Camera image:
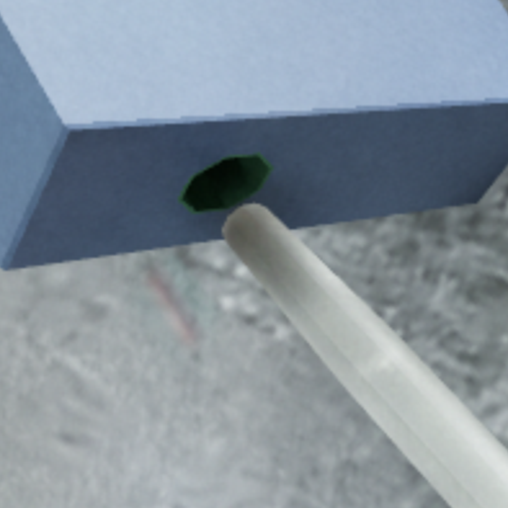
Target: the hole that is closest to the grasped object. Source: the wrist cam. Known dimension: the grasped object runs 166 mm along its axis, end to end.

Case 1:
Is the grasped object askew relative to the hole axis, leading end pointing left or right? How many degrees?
11 deg left
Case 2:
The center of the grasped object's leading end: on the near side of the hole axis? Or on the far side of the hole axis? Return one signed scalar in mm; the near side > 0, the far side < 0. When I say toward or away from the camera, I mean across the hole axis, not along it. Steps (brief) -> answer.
Leading end at [241, 219], hole at [226, 183]
Gap along the axis ≈ 1.1 mm
Pushed straight in, it lands at [237, 212]
Its miss has a component of 31.2 px to the far side
Scale that way ≈ 3.71 px/mm
Offset = 31.2 / 3.71 = 8.4 mm
=> -8.4
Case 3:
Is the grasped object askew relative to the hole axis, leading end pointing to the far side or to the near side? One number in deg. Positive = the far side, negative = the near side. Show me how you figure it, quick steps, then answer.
If it were straight, the grasped object would be seen about 63° from end-on
It's seen about 61° from end-on
Its rear end leans 63 - 61 = 2° to the near side, so its leading end points to the far side
=> 2
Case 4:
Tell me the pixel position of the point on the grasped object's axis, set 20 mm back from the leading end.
[336, 323]
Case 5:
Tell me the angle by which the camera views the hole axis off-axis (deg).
62
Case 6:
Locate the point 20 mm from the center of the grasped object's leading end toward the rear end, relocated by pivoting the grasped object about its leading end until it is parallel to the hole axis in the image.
[314, 340]
